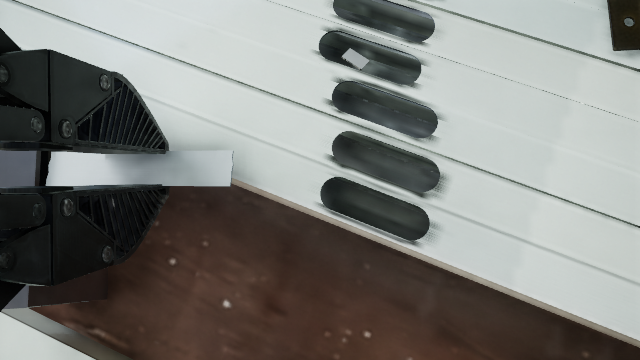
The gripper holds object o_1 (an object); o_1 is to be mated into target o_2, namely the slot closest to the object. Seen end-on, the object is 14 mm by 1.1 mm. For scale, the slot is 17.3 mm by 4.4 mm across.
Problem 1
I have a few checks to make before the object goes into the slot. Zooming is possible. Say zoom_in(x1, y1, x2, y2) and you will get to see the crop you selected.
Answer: zoom_in(0, 70, 180, 250)
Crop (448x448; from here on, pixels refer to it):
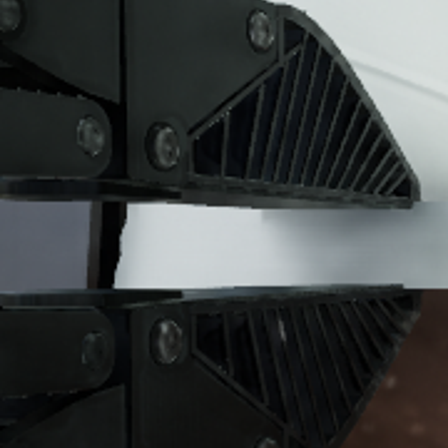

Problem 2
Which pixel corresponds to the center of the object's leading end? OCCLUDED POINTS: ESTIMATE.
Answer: (121, 246)

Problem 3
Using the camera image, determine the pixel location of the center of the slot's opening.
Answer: (109, 246)

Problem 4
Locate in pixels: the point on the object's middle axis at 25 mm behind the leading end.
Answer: (267, 246)

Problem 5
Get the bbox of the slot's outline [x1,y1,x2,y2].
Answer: [97, 190, 120, 301]

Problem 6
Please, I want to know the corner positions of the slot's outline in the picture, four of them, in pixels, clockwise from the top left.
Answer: (103, 190), (120, 197), (115, 301), (97, 296)

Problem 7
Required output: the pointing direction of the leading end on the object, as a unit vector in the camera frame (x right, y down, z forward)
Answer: [-0.99, 0.00, 0.12]

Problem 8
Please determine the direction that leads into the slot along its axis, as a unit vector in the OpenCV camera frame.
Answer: [-0.99, 0.07, 0.10]

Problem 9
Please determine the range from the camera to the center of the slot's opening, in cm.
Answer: 22.4 cm

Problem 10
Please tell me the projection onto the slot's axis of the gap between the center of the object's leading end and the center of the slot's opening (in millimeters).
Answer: 2

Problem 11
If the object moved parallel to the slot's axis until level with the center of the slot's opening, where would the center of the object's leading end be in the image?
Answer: (109, 247)

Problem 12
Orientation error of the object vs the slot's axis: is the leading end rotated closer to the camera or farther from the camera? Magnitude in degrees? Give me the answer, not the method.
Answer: 2° farther

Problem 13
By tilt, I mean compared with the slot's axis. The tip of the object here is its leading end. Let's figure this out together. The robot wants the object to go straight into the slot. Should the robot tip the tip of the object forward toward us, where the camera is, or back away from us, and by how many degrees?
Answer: Forward toward us, 2 degrees.

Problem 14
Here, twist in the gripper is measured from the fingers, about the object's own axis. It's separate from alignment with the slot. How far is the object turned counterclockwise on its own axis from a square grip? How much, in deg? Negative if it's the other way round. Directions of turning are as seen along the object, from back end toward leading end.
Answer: -14

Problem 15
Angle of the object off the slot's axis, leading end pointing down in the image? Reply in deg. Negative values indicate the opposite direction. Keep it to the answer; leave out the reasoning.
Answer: -4

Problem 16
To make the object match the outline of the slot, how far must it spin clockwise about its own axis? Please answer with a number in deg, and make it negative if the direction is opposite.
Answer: -3
